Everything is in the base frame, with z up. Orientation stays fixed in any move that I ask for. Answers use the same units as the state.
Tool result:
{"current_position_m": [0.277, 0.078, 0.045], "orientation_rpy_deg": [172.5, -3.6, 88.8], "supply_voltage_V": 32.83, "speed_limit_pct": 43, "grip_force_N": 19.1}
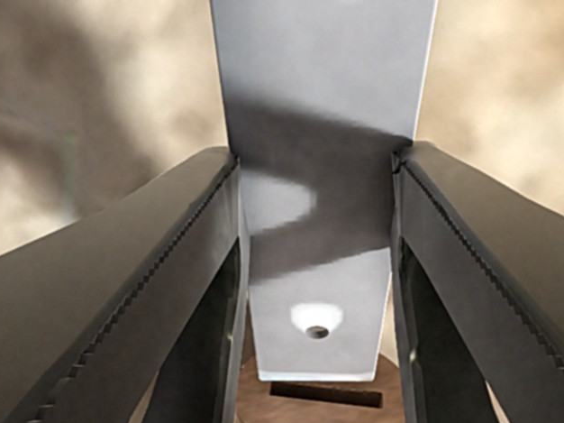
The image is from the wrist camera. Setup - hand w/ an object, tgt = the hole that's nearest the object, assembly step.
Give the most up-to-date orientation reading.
[172.5, -3.6, 88.8]
